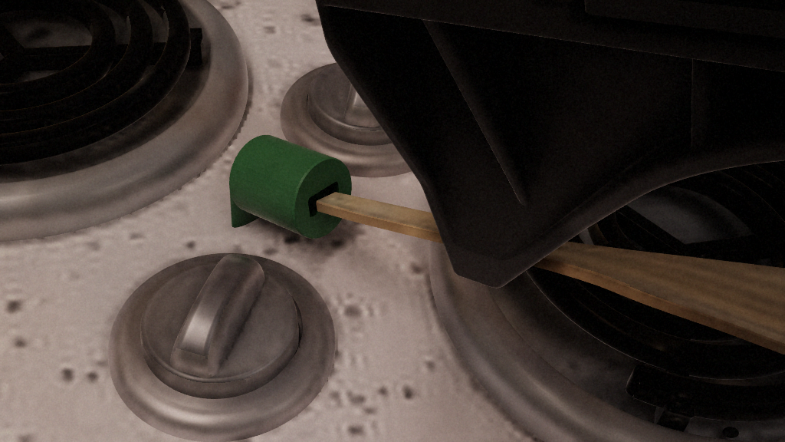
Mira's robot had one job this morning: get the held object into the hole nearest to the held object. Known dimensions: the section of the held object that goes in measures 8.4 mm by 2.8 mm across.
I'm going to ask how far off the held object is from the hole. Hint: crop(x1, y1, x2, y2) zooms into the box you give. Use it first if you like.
crop(280, 130, 410, 260)
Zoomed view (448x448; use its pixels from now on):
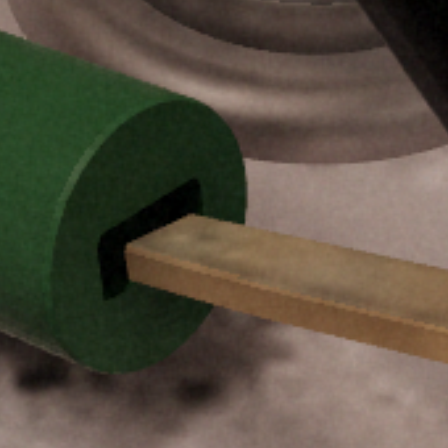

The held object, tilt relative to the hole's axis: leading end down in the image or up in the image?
down

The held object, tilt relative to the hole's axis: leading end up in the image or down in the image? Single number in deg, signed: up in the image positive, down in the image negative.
-6

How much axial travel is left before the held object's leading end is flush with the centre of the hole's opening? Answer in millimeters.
1.4 mm

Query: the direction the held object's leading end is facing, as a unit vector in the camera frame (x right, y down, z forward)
[-0.75, -0.18, 0.64]

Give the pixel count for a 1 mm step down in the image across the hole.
13.4

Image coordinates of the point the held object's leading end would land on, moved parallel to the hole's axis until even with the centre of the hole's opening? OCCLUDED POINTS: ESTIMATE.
(148, 240)

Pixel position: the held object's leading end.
(162, 245)

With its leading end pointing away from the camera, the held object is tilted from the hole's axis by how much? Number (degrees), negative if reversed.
+6

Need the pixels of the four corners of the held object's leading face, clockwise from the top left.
(122, 245), (195, 211), (200, 245), (127, 279)

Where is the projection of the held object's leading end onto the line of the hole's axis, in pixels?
(165, 243)

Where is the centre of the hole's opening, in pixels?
(152, 238)
